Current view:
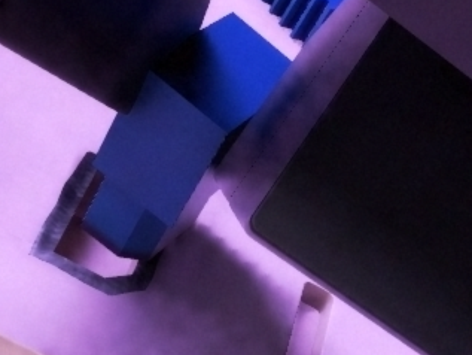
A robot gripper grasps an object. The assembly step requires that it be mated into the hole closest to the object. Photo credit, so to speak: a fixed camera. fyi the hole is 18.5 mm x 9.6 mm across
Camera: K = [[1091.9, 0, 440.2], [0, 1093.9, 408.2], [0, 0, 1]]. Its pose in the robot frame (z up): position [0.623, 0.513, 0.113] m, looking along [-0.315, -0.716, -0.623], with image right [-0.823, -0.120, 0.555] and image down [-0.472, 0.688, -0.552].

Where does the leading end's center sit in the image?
(145, 219)
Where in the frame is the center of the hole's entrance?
(112, 225)
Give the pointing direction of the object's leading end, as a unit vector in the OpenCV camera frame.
[-0.55, 0.56, 0.62]
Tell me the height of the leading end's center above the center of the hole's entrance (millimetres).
3 mm
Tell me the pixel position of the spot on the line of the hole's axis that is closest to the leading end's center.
(119, 211)
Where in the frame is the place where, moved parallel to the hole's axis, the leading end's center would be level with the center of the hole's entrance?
(137, 232)
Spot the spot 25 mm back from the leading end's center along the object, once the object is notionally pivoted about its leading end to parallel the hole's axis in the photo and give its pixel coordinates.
(230, 73)
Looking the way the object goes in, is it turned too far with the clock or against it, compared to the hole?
With it
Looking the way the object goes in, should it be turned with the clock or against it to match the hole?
Against it
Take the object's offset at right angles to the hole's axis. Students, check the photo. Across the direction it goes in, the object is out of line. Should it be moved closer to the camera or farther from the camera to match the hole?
Closer
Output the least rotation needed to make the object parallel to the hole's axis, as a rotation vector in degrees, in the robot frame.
[0, -1, 0]
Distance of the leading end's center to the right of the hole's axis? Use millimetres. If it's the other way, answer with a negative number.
3
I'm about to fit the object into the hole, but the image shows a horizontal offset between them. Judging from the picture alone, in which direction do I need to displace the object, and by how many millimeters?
Left, 3 mm.
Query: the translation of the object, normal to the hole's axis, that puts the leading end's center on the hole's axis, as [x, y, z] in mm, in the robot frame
[3.1, 1.3, 0.0]
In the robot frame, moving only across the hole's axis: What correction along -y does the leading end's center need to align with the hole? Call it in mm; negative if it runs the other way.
-1
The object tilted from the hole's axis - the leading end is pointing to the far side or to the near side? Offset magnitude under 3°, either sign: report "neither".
neither
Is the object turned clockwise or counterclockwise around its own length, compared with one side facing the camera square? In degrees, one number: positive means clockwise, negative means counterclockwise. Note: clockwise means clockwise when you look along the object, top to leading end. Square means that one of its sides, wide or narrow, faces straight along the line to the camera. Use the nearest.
14.2
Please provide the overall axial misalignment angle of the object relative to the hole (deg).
0.8°
